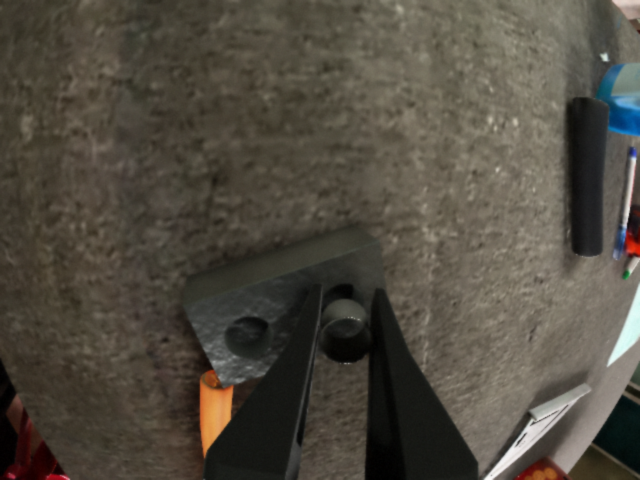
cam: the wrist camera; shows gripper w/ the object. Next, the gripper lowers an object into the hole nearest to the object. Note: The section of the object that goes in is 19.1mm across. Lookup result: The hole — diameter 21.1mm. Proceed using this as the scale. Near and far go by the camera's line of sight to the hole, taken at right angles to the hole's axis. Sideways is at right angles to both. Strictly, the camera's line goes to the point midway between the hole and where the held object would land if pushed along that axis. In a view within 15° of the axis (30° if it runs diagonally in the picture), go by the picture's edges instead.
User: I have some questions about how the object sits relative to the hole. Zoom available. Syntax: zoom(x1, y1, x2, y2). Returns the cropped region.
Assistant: zoom(300, 230, 420, 350)
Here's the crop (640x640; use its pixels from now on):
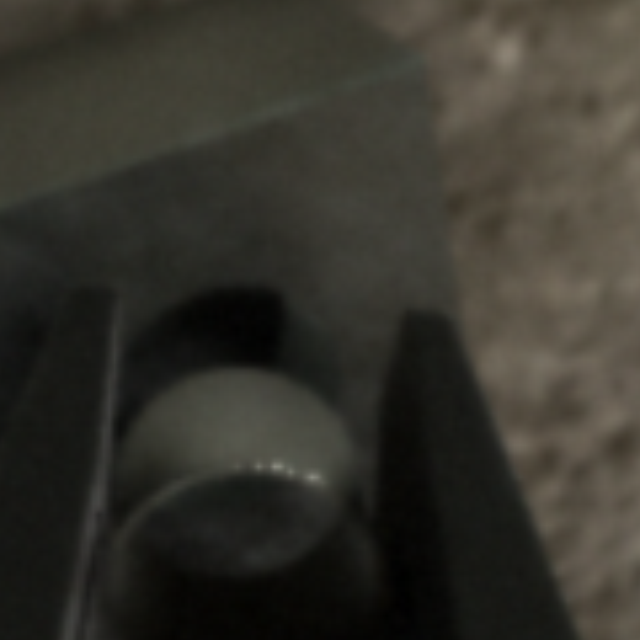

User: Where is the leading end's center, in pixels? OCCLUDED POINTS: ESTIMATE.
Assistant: (235, 477)

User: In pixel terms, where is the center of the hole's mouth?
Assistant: (222, 403)

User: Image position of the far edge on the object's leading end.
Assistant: (294, 566)

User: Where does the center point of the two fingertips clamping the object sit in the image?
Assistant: (256, 334)

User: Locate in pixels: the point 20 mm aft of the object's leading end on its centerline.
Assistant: (244, 590)

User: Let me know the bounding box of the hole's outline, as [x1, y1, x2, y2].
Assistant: [98, 286, 340, 514]

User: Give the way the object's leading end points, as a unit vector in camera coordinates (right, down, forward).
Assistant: [0.04, -0.17, 0.98]

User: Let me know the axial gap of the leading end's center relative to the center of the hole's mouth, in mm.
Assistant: 3.8 mm

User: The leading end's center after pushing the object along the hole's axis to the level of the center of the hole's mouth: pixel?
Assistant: (219, 454)

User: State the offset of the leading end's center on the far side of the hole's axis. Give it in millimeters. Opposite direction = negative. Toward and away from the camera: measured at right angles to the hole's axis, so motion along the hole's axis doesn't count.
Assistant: 3.9

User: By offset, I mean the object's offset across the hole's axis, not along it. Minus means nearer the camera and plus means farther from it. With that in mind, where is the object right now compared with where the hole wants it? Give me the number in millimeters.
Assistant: +3.9 mm

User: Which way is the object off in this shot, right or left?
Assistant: It's off to the left.

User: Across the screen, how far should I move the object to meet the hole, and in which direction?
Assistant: 2.7 mm to the right

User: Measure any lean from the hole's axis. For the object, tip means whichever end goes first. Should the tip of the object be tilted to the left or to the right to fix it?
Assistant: The tip should be tilted to the left.

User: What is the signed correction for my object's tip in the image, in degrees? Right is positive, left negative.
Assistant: -12°

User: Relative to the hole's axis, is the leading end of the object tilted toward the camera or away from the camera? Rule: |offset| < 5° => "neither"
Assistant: Away

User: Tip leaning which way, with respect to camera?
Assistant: Away from the camera.

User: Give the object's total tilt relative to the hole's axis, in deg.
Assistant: 21°
